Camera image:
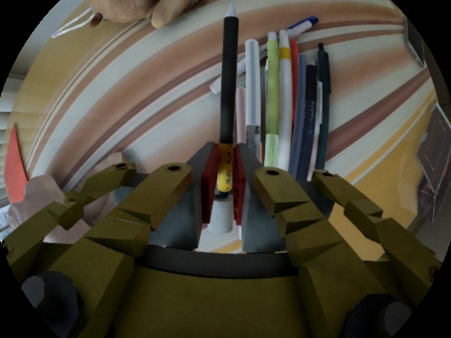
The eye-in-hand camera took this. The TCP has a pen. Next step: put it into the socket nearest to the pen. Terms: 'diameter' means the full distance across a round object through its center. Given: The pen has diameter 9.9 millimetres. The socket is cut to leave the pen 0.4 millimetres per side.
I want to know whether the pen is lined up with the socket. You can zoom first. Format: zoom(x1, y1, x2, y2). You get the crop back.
zoom(160, 140, 260, 240)
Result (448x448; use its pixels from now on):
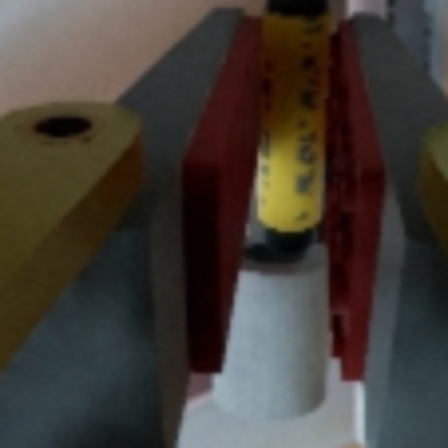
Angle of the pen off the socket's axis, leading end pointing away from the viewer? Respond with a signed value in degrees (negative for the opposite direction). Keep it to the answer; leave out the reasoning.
16
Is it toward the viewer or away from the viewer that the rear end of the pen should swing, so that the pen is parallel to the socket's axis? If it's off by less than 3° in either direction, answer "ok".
Away
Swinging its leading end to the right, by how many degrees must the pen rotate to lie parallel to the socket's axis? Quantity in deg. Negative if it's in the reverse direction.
0
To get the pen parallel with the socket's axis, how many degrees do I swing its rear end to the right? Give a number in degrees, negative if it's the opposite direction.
0
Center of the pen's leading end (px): (288, 243)
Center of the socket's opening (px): (273, 253)
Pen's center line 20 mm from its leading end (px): (292, 136)
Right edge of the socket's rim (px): (306, 254)
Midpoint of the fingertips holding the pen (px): (294, 90)
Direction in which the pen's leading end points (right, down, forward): [-0.04, 0.90, 0.43]
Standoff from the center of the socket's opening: 1 mm
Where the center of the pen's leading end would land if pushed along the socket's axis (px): (287, 250)
